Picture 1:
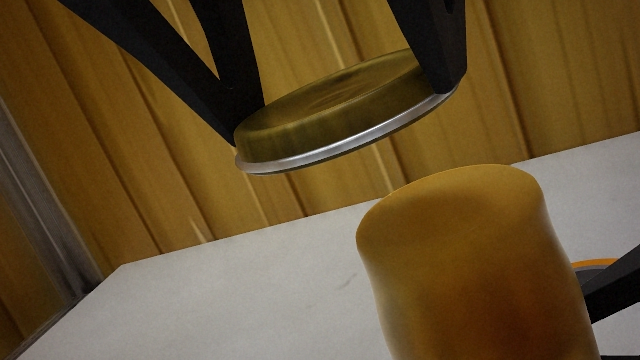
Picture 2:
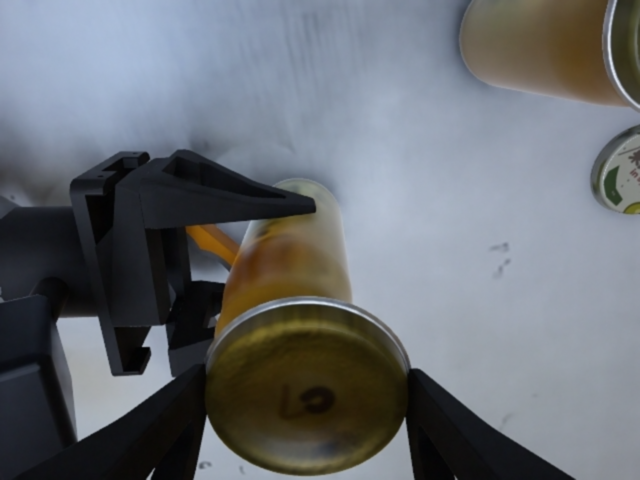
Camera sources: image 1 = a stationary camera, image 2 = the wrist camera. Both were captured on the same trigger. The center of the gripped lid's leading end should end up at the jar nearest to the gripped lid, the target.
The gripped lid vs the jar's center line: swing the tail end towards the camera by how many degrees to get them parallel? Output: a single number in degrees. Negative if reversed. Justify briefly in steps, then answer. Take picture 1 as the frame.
Leading end at (347, 122)
10 mm back along its center line: (332, 85)
If it were straight, that would be at (333, 84)
The difference has a component of 0.1 px towards the camera
At about 0.59 px/mm, that's 0.1 / 0.59 = 0.2 mm
Its tail end leans asin(0.2 / 10) = 1° that way, so its leading end points away from the camera
=> -1
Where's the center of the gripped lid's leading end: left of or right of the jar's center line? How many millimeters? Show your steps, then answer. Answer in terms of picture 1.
Leading end at (347, 122), jar at (439, 199)
Gap along the axis ≈ 30.8 mm
Pushed straight on, it lands at (388, 230)
Its miss has a component of 58.4 px left
Scale that way ≈ 3.76 px/mm
Offset = 58.4 / 3.76 = 15.5 mm
=> Left, 15.5 mm
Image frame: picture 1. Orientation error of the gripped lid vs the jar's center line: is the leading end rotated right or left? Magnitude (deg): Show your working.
Leading end at (347, 122)
10 mm back along its center line: (332, 85)
If it were straight, that would be at (333, 84)
The difference has a component of 0.9 px left
At about 4.11 px/mm, that's 0.9 / 4.11 = 0.2 mm
Its tail end leans asin(0.2 / 10) = 1° that way, so its leading end points right
=> Right, 1°
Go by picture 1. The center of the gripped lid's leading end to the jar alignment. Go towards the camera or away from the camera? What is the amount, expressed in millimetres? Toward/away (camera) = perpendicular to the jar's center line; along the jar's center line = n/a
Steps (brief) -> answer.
Picture 1: leading end at (347, 122), jar at (439, 199)
Picture 2: leading end at (307, 382), jar at (282, 351)
Let g be the gap along the axis, d the offset away from picture 1's camera, and s the offset to the right in picture 1
s ≈ -15.5 mm
In picture 1 it looks 25.2 mm out along the axis: 0.93 g + 0.37 d + 0.02 s = 25.2
In picture 2 it looks 8.2 mm across the axis (right is positive): 0.56 d - 0.83 s = 8.2
Solving: g = 30.7 mm, d = -8.3 mm
=> Away, 8.3 mm
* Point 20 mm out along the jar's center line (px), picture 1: (416, 133)
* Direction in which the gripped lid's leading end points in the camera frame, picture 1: [0.38, 0.88, 0.28]
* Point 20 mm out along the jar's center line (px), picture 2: (277, 392)
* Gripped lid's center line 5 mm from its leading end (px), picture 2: (307, 395)
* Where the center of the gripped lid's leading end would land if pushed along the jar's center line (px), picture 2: (309, 318)
